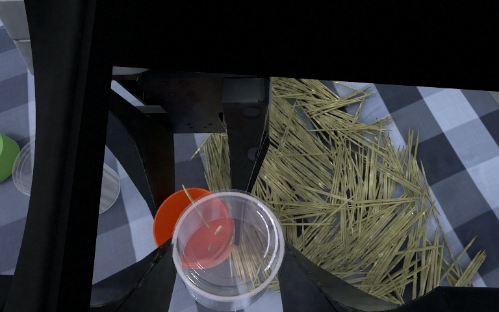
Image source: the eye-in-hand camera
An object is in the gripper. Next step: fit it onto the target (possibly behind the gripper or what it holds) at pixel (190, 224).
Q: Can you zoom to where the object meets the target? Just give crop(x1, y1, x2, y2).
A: crop(150, 62, 400, 312)
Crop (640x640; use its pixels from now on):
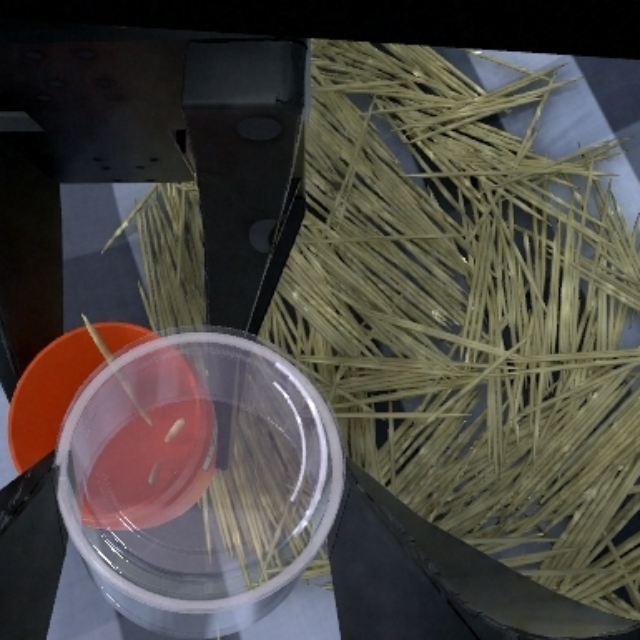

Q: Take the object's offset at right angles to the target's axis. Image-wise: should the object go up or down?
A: Up

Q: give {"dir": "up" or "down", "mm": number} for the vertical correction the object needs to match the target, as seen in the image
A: {"dir": "up", "mm": 20.8}

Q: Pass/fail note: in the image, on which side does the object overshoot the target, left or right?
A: Right

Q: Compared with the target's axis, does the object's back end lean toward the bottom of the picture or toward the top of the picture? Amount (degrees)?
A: 12 deg up

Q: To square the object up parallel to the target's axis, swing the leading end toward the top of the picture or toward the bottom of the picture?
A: Up

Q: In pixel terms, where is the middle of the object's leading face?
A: (198, 507)

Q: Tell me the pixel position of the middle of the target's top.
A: (103, 416)

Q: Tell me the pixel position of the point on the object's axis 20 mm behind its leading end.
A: (200, 473)

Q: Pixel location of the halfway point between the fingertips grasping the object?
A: (201, 444)

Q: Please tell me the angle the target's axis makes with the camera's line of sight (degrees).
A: 18

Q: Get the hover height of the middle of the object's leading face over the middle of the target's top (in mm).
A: 13.8

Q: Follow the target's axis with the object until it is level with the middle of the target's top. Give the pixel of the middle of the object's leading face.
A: (207, 512)
